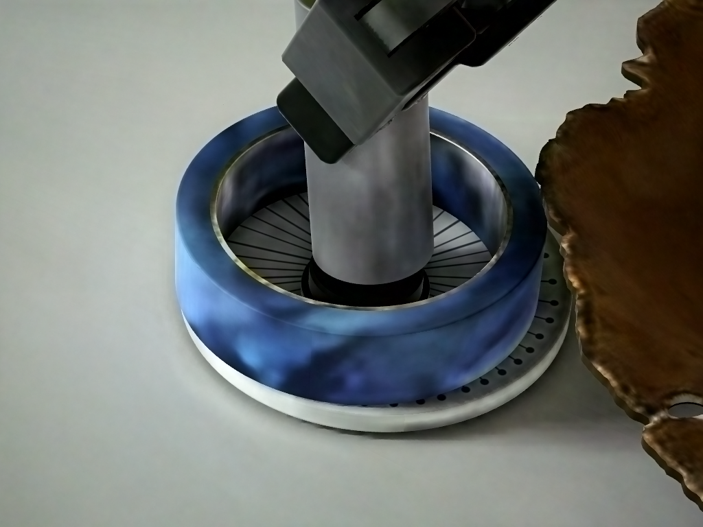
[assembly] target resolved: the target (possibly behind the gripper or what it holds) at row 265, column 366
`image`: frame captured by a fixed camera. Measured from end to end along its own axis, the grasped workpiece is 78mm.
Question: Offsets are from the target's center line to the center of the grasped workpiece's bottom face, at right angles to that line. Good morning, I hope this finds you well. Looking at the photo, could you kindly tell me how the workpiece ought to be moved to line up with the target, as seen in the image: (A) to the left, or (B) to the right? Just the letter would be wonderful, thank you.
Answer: A

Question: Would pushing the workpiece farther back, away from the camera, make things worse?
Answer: Yes

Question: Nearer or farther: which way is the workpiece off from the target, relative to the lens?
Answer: Farther

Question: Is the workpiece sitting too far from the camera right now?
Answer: Yes

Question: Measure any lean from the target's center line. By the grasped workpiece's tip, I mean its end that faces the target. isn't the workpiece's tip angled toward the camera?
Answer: yes

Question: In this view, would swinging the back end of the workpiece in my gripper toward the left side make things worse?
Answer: Yes

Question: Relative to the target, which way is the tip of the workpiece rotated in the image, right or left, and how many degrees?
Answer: Right, 6 degrees

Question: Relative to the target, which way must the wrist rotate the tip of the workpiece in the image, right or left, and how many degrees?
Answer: Left, 6 degrees
